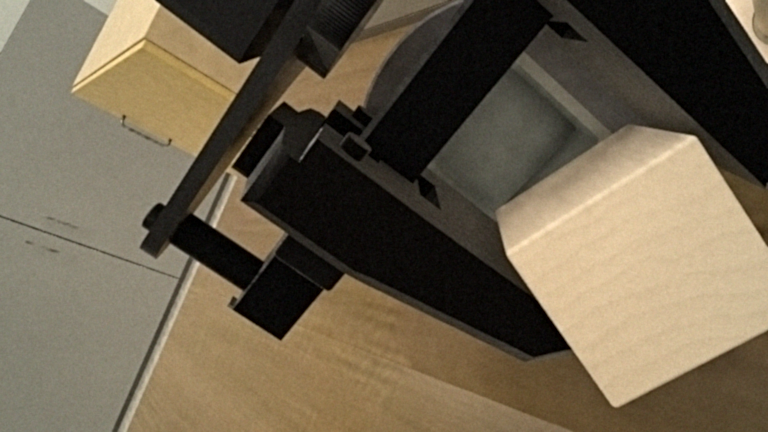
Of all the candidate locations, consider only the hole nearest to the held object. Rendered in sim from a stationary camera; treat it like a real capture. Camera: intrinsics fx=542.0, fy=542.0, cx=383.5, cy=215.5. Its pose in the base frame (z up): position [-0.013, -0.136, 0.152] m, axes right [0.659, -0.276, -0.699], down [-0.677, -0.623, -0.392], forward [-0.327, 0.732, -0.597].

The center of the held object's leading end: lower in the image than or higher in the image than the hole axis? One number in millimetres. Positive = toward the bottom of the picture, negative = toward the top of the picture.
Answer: 10.6
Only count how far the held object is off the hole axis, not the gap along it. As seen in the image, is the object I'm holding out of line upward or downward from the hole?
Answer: downward
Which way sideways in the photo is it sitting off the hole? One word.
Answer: right
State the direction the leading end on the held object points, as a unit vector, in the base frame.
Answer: [-0.08, 0.80, -0.59]
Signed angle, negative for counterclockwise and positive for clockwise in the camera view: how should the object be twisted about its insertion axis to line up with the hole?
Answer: -13.4°
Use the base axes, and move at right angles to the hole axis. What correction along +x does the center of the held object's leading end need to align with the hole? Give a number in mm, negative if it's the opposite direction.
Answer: -1.6
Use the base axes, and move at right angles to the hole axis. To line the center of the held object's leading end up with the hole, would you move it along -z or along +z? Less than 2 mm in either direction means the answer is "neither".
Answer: +z
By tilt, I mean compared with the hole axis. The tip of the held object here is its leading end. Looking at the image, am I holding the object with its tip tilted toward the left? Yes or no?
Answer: No
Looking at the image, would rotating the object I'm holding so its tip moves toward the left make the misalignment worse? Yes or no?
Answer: No
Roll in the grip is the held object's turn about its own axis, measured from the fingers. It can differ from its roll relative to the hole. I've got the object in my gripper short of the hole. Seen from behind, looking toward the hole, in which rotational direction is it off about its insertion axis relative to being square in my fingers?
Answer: Clockwise
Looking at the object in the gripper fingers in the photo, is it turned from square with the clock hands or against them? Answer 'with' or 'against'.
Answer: with
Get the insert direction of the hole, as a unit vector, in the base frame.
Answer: [-0.08, 0.88, -0.48]
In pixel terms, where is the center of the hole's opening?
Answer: (504, 147)
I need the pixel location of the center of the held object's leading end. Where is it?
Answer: (601, 230)
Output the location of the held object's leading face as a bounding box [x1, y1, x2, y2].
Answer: [493, 122, 714, 328]
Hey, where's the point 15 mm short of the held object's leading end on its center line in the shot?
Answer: (625, 253)
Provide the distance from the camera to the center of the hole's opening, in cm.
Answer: 12.4 cm
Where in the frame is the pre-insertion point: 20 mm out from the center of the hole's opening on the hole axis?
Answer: (522, 167)
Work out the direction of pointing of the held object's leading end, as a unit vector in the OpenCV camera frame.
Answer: [0.14, -0.22, 0.97]
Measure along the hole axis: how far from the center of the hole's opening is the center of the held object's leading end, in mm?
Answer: Hard to tell from nearly end-on: probably 18 to 31 mm. A side view would help.
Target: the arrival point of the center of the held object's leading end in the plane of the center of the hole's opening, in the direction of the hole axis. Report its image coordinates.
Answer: (563, 193)
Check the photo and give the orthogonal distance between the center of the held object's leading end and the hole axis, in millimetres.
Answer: 17.7
